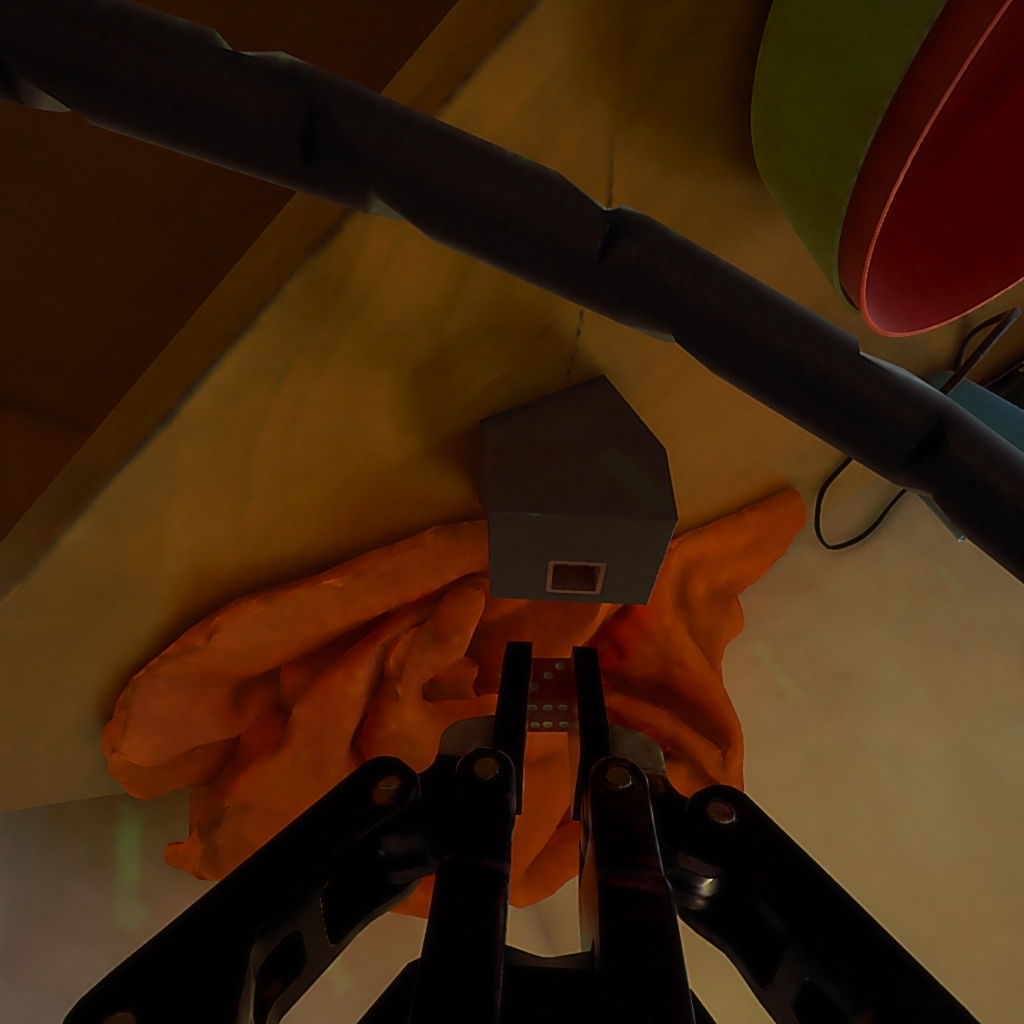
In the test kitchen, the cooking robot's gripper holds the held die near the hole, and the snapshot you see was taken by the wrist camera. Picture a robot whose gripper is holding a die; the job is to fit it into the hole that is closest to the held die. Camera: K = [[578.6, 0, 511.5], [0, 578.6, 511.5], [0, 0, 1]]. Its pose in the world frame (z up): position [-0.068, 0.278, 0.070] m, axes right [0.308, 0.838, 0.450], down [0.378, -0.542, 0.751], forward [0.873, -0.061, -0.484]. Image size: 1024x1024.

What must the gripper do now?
Tilt the die's rear end 15° to the far side, pivoting on its leading end. Roll it 6° clockwise, as seen from its rear end. Shift the die 8.3 mm right and 3.0 mm to the far side. Then slide it straight in.
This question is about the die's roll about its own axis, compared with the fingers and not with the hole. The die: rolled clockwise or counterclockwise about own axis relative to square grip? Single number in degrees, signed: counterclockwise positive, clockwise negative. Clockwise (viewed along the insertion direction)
6
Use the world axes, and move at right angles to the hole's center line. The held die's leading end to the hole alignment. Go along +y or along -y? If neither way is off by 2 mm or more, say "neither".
+y
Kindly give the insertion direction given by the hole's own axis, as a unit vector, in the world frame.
[0.29, 0.41, -0.86]
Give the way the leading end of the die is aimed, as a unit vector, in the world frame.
[0.52, 0.31, -0.80]
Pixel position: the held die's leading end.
(548, 673)
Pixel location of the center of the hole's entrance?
(575, 578)
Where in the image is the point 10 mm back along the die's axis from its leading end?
(548, 703)
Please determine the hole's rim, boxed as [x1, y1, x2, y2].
[550, 563, 601, 591]
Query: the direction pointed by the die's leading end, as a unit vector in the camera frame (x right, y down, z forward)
[0.06, -0.57, 0.82]
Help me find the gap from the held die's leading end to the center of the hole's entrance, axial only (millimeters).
34.4 mm
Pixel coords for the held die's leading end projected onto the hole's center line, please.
(577, 678)
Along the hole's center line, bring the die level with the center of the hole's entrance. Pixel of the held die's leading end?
(549, 572)
